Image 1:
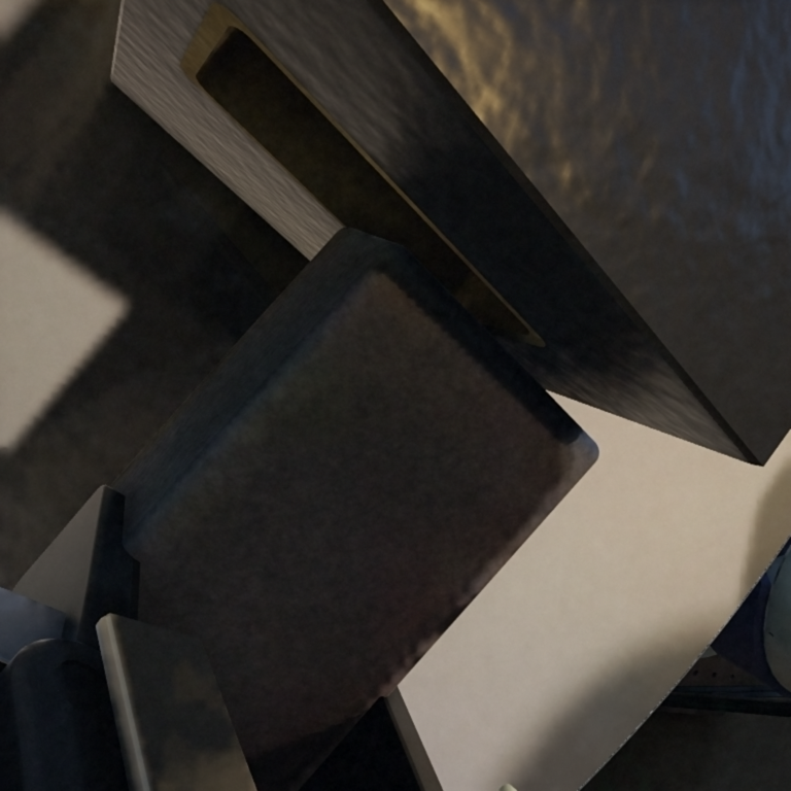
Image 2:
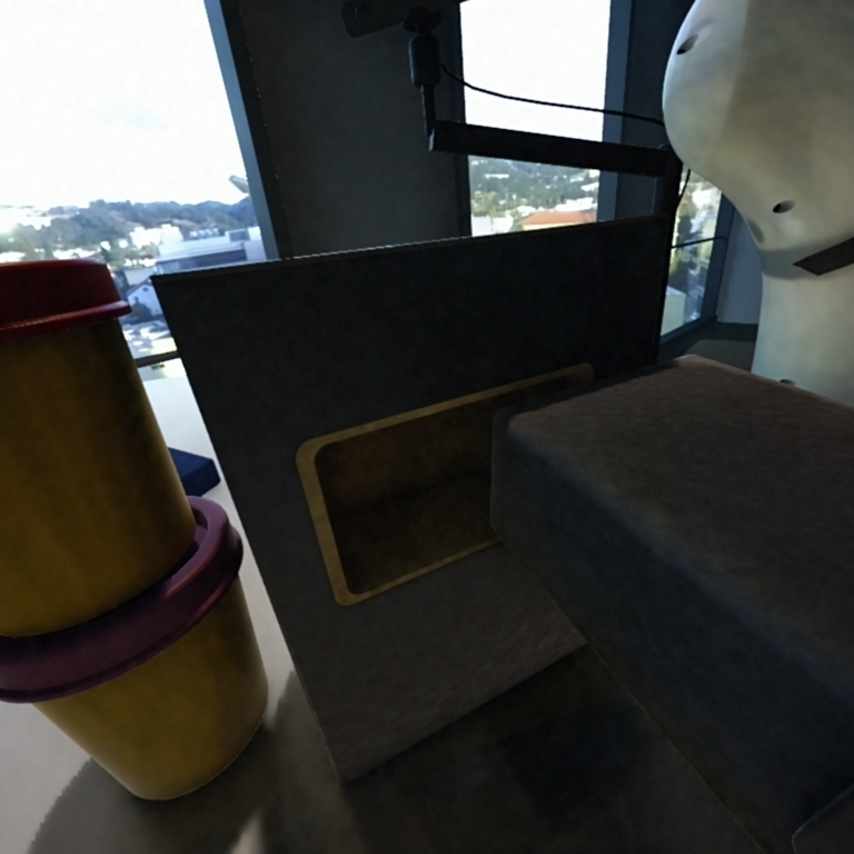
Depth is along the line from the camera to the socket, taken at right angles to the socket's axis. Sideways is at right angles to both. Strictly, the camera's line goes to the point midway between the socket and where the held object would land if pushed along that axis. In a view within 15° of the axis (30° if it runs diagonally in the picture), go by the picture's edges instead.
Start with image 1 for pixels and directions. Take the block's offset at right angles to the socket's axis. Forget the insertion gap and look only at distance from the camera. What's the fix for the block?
Move it toward the camera.

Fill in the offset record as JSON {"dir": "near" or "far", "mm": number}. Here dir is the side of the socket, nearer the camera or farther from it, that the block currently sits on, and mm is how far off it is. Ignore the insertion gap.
{"dir": "far", "mm": 8.6}

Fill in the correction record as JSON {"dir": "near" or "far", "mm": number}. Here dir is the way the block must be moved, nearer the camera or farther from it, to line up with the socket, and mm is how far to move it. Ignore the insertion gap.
{"dir": "near", "mm": 8.6}

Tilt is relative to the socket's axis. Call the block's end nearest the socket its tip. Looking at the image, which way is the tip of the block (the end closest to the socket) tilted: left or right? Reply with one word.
right

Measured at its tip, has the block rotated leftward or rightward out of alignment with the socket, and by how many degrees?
Rightward, 3°

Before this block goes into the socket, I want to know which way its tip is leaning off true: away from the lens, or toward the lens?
Toward the lens

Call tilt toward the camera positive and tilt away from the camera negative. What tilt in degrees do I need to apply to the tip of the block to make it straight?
-6°

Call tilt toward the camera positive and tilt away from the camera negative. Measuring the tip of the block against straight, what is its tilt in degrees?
+6°

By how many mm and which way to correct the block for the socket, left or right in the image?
25.9 mm left

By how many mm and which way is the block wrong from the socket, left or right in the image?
25.9 mm right
